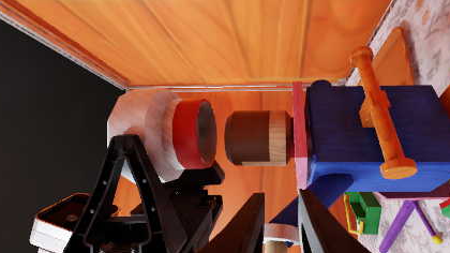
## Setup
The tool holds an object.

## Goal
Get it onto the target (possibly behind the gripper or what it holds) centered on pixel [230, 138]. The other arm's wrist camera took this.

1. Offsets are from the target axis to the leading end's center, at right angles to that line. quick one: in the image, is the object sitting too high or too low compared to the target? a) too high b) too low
a
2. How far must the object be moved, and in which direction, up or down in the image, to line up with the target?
4 mm down
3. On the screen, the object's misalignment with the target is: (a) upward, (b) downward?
(a) upward
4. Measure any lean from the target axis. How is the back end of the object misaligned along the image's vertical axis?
Tilted down
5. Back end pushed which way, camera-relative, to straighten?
Away from the camera.
